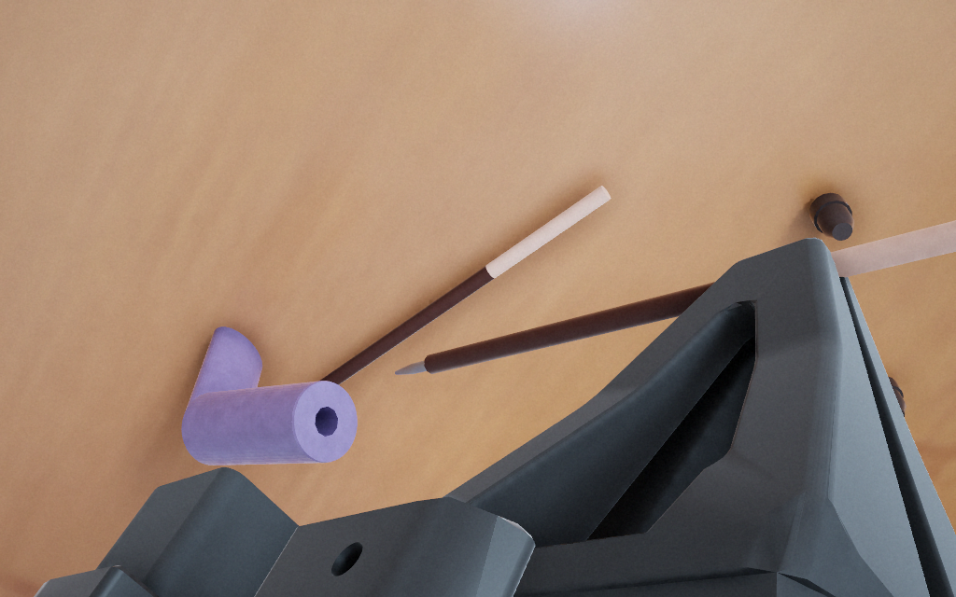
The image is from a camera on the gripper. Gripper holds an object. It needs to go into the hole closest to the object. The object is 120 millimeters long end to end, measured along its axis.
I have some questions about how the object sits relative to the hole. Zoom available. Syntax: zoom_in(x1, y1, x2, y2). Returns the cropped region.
zoom_in(280, 270, 550, 540)
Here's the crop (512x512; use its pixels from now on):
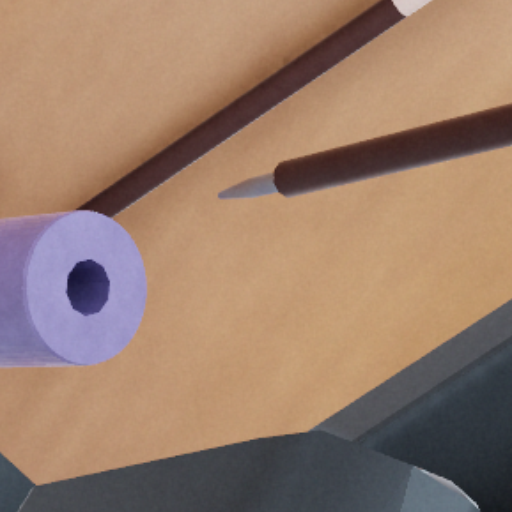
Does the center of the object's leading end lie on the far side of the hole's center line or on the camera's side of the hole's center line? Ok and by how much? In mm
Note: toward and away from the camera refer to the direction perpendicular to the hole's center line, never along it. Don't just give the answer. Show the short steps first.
Leading end at (217, 196), hole at (88, 287)
Gap along the axis ≈ 17.6 mm
Pushed straight in, it lands at (112, 207)
Its miss has a component of 30.1 px away from the camera
Scale that way ≈ 7.0 px/mm
Offset = 30.1 / 7.0 = 4.3 mm
Answer: 4.3 mm to the far side
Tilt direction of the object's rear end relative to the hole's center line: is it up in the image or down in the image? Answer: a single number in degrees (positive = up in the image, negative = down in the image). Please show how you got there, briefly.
Leading end at (217, 196)
30 mm back along its center line: (405, 150)
If it were straight, that would be at (425, 174)
The difference has a component of 25.5 px up in the image
At about 10.29 px/mm, that's 25.5 / 10.29 = 2.5 mm
Its rear end leans asin(2.5 / 30) = 5° that way, so its leading end points down in the image
Answer: 5
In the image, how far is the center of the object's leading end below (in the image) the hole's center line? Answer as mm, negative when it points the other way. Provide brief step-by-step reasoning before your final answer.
Leading end at (217, 196), hole at (88, 287)
Gap along the axis ≈ 17.6 mm
Pushed straight in, it lands at (112, 207)
Its miss has a component of 78.1 px up in the image
Scale that way ≈ 8.95 px/mm
Offset = 78.1 / 8.95 = 8.7 mm
Answer: -8.7
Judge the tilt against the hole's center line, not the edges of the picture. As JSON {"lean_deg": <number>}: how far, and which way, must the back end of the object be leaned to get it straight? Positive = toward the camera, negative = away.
{"lean_deg": -5}
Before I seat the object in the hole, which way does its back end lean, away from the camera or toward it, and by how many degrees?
Toward the camera, by 5 degrees.
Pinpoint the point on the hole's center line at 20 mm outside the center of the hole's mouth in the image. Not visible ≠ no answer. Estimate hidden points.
(209, 279)
